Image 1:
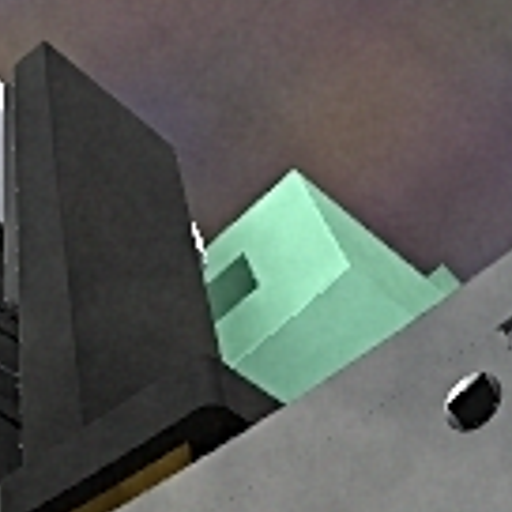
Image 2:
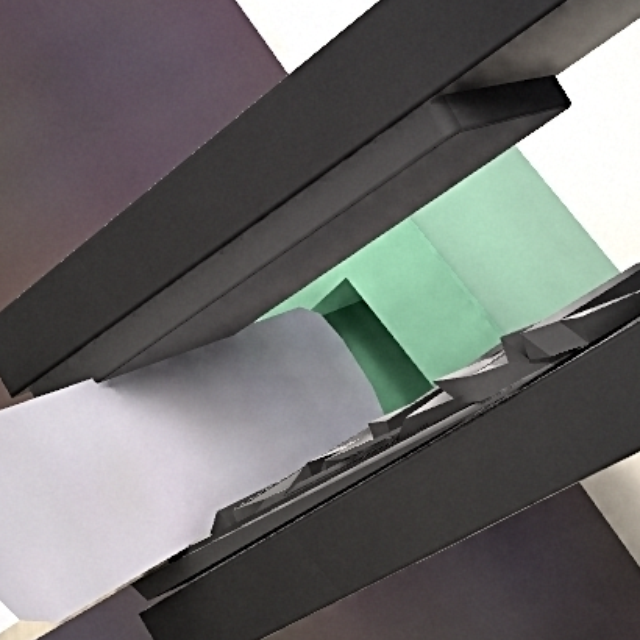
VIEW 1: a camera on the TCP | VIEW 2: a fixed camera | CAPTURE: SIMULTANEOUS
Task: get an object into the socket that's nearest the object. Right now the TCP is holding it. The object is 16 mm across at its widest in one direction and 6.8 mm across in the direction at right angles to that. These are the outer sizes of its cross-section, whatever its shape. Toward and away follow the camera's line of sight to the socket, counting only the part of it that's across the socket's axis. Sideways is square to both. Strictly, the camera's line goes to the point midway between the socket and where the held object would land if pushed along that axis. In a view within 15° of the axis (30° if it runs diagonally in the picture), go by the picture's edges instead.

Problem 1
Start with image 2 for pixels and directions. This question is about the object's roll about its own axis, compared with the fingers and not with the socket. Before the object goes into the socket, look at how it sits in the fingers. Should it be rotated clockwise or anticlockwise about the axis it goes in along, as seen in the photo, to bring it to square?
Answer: It should be rotated clockwise.

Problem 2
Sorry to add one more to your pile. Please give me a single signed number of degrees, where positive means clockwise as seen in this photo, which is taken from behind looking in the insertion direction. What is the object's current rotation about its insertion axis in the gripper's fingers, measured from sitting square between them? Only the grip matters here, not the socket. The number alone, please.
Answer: -2

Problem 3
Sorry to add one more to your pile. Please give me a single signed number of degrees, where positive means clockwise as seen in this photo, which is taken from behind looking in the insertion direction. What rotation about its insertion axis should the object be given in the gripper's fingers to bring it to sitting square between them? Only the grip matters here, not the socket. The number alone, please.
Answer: 2

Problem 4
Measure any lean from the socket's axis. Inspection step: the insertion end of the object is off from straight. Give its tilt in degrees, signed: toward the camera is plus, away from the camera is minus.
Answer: -3°

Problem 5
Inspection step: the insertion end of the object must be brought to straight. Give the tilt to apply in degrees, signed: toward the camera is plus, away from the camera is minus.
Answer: 3°

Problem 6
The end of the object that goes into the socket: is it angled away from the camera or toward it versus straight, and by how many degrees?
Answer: Away from the camera, 3°

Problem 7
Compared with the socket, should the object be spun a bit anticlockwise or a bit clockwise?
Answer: anticlockwise
